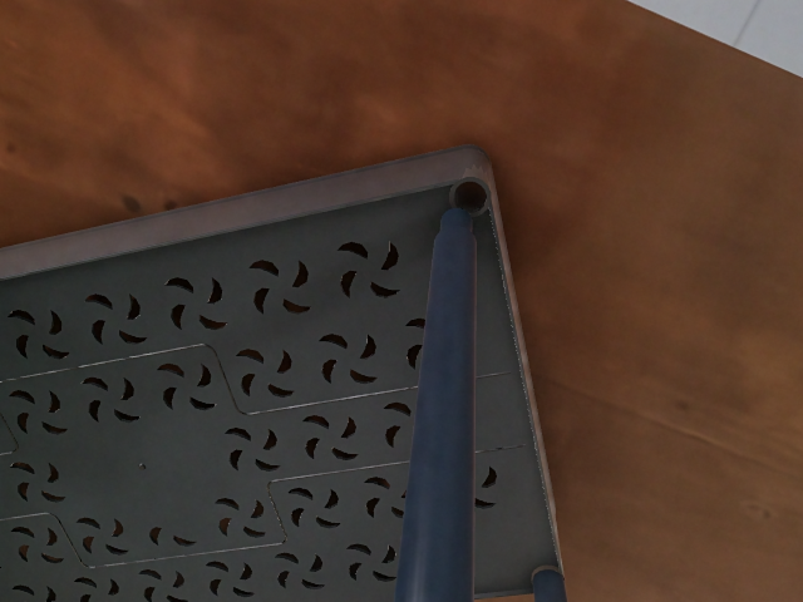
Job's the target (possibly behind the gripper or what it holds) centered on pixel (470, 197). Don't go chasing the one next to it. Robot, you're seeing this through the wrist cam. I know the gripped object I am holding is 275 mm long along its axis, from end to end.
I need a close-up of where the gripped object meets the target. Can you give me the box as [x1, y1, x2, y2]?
[380, 170, 520, 310]
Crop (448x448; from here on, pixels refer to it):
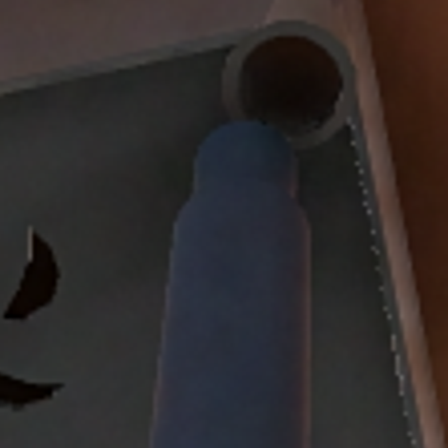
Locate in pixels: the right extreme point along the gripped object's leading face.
(297, 166)
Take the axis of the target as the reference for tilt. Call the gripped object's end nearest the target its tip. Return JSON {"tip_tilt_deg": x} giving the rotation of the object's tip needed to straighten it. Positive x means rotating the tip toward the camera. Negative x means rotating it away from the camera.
{"tip_tilt_deg": -10}
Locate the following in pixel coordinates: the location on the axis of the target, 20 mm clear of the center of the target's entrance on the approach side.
(290, 132)
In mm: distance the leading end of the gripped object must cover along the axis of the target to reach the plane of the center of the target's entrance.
Hard to tell when looking along the axis: about 0 to 19 mm. A look from the side would help.
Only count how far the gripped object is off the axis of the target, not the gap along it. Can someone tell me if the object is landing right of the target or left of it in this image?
It's landing left of it.
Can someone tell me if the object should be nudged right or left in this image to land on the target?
It should be nudged right.
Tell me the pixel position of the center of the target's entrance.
(289, 86)
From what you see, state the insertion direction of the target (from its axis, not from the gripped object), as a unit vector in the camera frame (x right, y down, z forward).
[0.09, -0.40, 0.91]
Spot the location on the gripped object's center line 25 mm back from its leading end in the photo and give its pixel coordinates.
(239, 268)
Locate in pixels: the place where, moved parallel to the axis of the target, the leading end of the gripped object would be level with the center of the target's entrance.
(246, 159)
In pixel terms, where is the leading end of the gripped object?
(245, 166)
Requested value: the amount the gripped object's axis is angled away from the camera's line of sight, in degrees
28°
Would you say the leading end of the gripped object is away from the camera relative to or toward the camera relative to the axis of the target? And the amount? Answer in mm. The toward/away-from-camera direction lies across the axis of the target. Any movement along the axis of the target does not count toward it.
away, 9 mm
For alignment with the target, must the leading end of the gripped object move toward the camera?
yes
